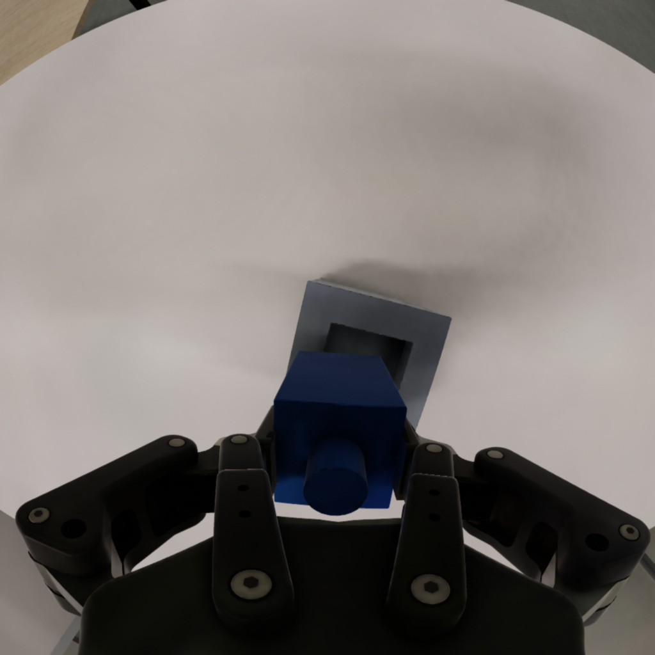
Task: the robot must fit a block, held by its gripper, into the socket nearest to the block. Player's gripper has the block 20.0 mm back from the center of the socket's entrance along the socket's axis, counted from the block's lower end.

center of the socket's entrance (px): (361, 372)
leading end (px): (336, 392)
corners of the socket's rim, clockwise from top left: (330, 322), (413, 342), (389, 418), (311, 401)
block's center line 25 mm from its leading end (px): (336, 410)
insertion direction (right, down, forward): [0.03, -0.16, 0.99]
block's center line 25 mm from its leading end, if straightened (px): (336, 410)
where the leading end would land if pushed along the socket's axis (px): (336, 380)
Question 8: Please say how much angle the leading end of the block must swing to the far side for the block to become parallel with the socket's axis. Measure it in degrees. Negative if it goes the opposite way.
0
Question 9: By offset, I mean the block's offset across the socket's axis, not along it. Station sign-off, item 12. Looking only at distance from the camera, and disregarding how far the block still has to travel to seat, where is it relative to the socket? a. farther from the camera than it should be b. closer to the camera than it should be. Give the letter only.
a
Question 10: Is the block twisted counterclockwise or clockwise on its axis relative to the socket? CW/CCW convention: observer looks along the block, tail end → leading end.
counterclockwise
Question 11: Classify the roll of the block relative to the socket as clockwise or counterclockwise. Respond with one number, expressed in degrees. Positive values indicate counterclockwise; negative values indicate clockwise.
10
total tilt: 0°
